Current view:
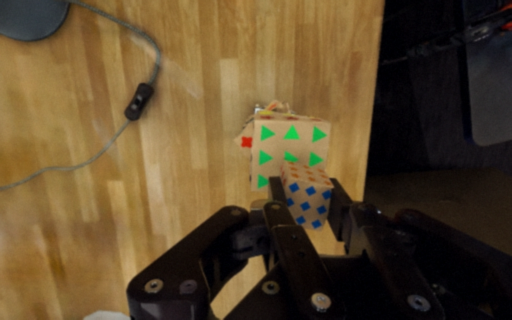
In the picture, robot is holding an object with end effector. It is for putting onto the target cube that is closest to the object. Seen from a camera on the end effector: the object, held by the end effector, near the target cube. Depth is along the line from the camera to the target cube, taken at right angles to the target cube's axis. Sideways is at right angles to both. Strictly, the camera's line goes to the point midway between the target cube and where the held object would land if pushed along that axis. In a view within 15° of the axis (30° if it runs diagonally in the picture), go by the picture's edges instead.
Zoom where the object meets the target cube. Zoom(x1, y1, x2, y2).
zoom(190, 50, 410, 270)
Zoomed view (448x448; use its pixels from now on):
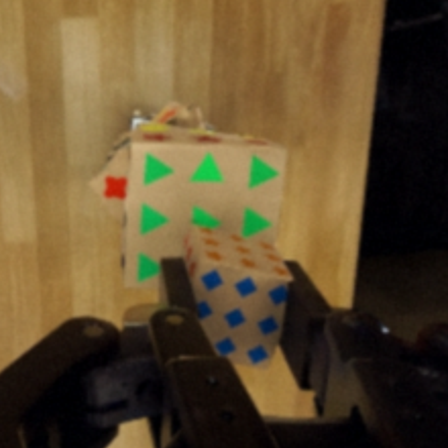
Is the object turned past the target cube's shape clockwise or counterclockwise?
clockwise
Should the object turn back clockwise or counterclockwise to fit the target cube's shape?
counterclockwise
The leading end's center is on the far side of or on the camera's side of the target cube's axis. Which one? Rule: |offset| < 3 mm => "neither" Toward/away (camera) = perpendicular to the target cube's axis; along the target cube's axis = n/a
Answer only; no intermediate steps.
Far side
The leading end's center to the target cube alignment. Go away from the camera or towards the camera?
Towards
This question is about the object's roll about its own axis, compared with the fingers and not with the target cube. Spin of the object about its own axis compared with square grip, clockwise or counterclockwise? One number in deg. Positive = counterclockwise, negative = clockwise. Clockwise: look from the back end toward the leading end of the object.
-13
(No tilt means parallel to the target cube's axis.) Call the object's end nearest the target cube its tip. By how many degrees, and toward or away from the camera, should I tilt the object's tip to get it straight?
4 degrees, away from the camera.
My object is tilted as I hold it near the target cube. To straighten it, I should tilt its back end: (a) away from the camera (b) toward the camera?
b
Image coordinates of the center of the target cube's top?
[202, 221]
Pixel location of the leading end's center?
[219, 273]
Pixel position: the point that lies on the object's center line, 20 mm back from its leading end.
[229, 301]
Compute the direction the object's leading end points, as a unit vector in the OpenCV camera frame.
[-0.01, -0.33, 0.94]
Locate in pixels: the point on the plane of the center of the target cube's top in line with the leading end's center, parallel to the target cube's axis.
[213, 257]
